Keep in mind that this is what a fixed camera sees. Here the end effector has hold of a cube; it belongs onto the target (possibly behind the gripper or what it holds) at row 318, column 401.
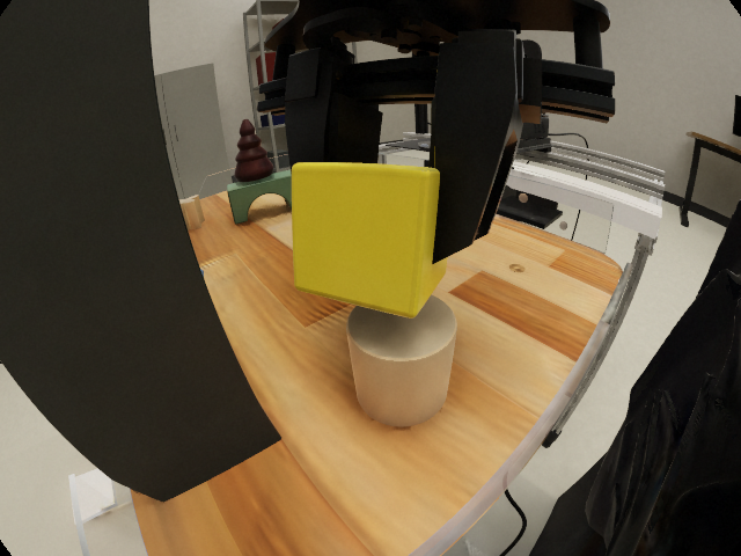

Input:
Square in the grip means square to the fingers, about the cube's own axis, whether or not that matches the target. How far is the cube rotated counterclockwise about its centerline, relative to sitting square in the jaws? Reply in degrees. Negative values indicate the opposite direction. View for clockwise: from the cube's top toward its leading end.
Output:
5

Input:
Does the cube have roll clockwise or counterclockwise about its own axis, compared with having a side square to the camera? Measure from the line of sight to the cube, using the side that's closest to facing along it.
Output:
clockwise

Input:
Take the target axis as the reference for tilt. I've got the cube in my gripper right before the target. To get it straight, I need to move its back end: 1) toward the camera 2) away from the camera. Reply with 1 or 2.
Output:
1

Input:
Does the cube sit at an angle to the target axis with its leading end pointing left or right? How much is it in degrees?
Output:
left, 6°

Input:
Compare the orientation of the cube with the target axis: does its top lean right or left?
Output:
right

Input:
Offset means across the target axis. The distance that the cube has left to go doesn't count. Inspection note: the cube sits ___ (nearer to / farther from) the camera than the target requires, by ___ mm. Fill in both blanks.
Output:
Farther from, 3.0 mm

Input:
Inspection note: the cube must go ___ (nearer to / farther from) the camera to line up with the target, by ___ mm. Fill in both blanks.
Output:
Nearer to, 3.0 mm

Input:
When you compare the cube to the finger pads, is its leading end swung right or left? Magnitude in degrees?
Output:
0°

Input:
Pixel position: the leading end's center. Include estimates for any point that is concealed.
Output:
[376, 282]

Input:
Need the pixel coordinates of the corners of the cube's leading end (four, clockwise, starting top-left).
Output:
[292, 291], [352, 258], [446, 275], [414, 322]

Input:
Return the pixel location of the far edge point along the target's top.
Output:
[398, 287]

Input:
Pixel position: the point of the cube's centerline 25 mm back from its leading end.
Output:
[381, 180]

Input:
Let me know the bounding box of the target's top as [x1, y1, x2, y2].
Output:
[346, 287, 457, 359]

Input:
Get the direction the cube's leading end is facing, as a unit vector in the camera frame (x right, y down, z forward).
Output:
[-0.04, 0.93, 0.36]

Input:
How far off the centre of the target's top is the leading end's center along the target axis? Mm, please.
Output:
9.4 mm

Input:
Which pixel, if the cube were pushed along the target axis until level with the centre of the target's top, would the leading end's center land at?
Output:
[378, 312]

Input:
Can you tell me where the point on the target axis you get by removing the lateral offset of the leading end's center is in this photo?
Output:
[401, 288]

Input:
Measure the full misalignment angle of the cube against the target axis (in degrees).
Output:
12°
